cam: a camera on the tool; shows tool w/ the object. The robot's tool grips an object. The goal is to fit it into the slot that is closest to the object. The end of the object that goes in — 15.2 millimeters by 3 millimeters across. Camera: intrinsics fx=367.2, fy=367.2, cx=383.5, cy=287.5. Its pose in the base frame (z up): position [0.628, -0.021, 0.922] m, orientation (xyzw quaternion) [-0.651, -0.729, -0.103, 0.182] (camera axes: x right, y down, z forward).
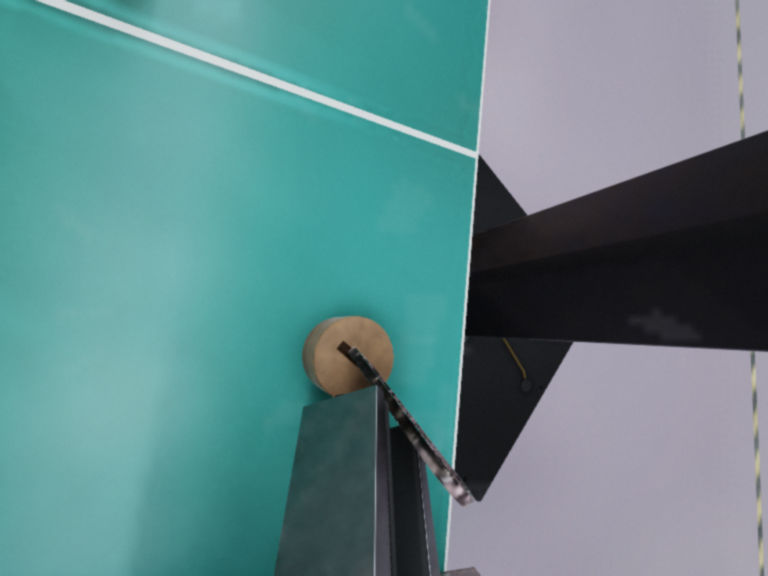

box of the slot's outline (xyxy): [336, 340, 374, 376]
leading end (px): [361, 360]
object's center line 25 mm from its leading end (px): [398, 409]
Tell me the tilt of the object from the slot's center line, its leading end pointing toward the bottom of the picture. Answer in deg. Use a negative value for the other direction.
-26
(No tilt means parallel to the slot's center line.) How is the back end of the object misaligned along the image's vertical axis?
Tilted down
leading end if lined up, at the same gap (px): [363, 360]
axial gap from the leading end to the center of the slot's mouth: 7.6 mm
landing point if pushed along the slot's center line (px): [354, 358]
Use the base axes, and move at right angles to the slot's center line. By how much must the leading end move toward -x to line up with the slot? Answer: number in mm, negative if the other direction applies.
-0.1
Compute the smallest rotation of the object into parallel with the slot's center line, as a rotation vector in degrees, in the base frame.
[12, -29, 0]
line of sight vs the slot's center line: 20°
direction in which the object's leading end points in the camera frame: [-0.48, -0.43, 0.77]
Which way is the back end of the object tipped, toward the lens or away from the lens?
Away from the lens
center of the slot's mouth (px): [355, 358]
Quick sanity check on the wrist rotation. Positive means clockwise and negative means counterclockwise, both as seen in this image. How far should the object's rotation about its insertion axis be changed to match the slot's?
-3°
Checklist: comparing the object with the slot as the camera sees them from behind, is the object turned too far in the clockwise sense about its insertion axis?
Yes
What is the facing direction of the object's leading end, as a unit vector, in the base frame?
[-0.49, -0.20, -0.85]
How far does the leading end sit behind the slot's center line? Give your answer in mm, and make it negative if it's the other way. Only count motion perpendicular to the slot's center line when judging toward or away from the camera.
-0.5
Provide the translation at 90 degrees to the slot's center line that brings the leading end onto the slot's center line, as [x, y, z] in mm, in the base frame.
[0.1, 0.5, 0.0]
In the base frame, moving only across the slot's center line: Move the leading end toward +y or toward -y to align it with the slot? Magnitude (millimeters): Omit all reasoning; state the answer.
+y, 0.5 mm
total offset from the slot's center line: 0.5 mm
